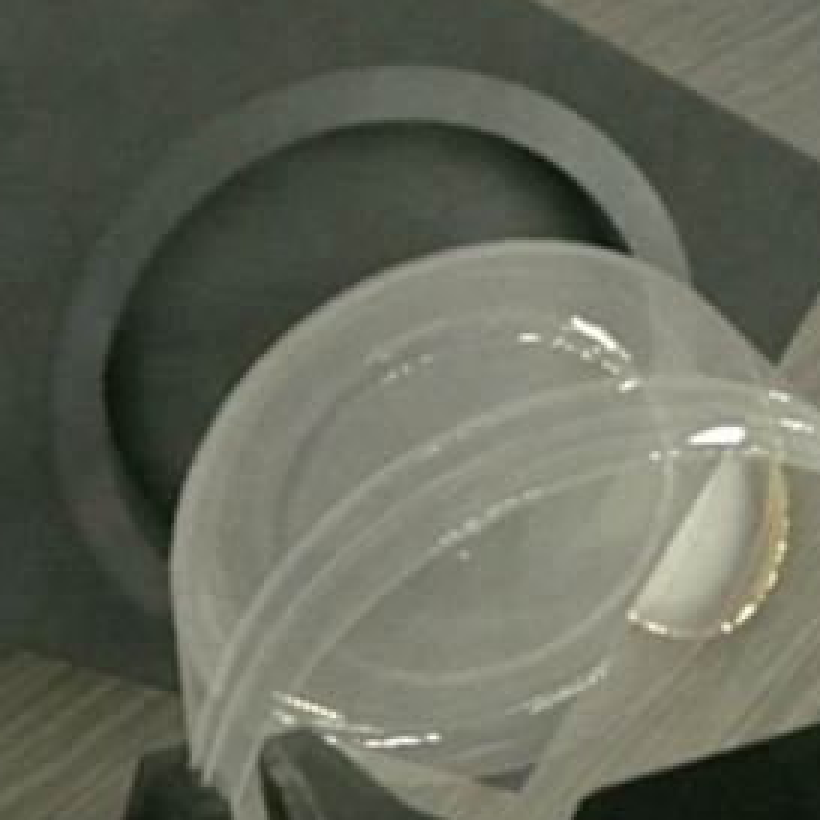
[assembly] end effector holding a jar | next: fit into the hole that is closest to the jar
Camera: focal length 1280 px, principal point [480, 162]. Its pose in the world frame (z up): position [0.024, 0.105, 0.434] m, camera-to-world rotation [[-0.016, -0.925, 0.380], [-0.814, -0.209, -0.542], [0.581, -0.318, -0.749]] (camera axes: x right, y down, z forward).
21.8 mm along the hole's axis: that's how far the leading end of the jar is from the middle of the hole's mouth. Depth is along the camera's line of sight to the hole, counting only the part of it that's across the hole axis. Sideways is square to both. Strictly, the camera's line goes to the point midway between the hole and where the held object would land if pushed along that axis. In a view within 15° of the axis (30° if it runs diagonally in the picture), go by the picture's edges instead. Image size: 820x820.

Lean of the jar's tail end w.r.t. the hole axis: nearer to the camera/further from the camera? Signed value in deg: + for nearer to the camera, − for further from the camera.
-5
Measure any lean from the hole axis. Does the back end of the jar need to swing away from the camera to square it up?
No
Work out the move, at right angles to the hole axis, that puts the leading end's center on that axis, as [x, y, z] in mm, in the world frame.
[4.3, 9.0, 0.7]
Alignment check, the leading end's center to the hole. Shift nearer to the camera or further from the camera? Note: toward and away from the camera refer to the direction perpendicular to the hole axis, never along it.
Nearer
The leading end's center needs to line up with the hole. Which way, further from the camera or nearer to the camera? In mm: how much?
9 mm nearer
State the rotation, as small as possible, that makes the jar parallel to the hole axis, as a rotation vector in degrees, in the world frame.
[-2, 3, -3]
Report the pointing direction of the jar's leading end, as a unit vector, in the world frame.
[0.66, -0.18, -0.73]
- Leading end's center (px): [478, 501]
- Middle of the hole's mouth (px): [392, 390]
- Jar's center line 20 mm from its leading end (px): [525, 597]
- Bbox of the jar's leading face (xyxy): [191, 242, 733, 726]
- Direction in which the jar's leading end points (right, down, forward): [-0.29, -0.34, 0.89]
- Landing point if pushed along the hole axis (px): [440, 426]
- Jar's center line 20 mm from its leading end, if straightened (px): [521, 587]
